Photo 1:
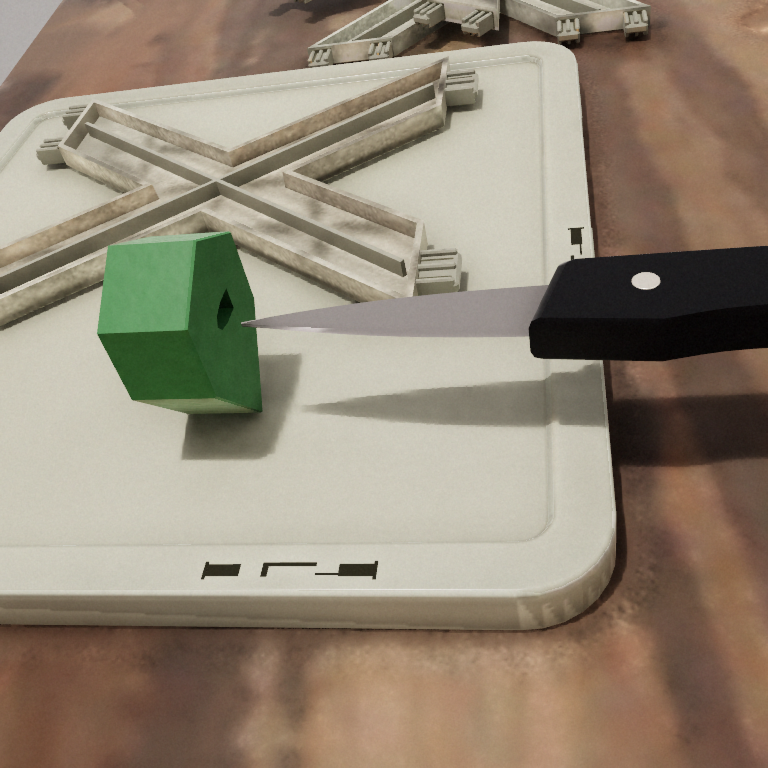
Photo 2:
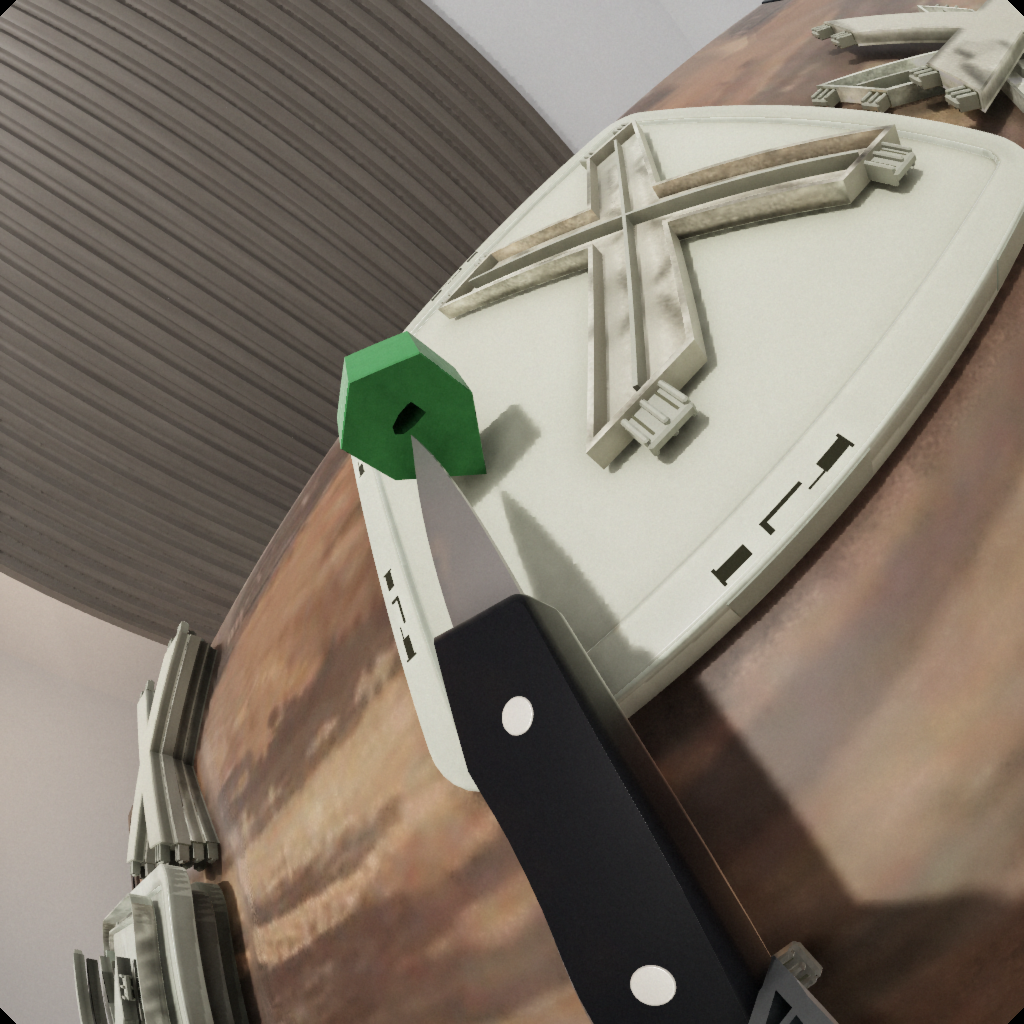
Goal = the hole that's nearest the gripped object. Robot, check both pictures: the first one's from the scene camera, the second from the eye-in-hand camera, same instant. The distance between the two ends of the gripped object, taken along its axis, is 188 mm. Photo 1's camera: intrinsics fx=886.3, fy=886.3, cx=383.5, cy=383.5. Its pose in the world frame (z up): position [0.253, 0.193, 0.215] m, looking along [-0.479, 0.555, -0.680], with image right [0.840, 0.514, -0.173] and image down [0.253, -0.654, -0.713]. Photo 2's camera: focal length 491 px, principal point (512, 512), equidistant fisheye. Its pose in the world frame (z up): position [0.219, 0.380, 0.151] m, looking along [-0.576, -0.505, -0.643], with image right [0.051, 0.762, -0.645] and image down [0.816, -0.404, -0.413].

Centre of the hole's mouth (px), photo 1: (224, 312)
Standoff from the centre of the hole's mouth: 4 mm
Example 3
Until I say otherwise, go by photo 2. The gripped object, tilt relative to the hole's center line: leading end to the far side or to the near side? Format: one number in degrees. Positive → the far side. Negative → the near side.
0
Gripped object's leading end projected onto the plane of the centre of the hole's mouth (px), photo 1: (225, 325)
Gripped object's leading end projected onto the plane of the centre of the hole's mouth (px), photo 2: (409, 429)
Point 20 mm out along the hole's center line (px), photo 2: (419, 455)
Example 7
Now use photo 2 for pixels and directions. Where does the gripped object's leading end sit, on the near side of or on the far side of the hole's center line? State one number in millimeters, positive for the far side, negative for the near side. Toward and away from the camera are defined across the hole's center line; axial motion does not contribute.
3
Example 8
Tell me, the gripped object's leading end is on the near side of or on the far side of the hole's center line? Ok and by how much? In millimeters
3 mm to the far side
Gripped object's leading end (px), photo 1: (241, 324)
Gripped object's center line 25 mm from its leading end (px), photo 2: (431, 485)
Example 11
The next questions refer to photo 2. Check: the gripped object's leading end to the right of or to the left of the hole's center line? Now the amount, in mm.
0 mm
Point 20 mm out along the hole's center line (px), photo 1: (306, 308)
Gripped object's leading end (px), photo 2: (412, 435)
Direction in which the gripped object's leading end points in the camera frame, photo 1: [-0.97, 0.02, 0.23]
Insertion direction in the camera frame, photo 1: [-0.97, 0.02, 0.22]
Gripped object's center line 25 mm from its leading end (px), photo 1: (345, 320)
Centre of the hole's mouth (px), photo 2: (406, 420)
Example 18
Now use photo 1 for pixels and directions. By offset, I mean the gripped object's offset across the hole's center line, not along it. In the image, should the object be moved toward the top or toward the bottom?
Top
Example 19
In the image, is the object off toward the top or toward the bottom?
Bottom
